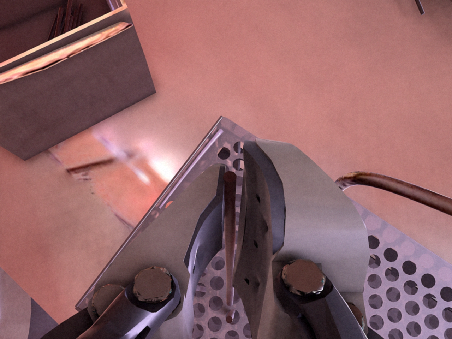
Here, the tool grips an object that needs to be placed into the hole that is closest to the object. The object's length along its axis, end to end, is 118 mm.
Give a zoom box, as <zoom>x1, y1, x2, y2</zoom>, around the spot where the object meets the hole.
<zoom>180, 239, 280, 339</zoom>
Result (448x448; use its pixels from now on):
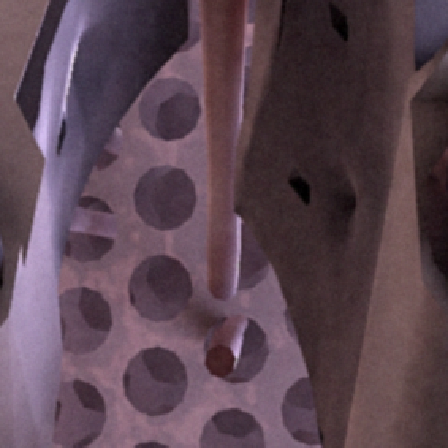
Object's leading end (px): [223, 286]
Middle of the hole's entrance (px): [240, 256]
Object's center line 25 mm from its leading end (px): [223, 215]
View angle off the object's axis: 15.8°
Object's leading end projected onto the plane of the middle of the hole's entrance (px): [227, 277]
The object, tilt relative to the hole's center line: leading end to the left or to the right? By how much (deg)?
Left, 1.2°
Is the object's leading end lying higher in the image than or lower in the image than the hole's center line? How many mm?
Lower, 2.4 mm
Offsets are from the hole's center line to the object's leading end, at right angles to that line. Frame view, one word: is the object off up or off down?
down
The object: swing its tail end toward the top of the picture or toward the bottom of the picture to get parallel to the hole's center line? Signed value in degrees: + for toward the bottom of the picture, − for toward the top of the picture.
18.3
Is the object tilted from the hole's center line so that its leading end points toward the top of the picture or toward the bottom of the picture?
Down
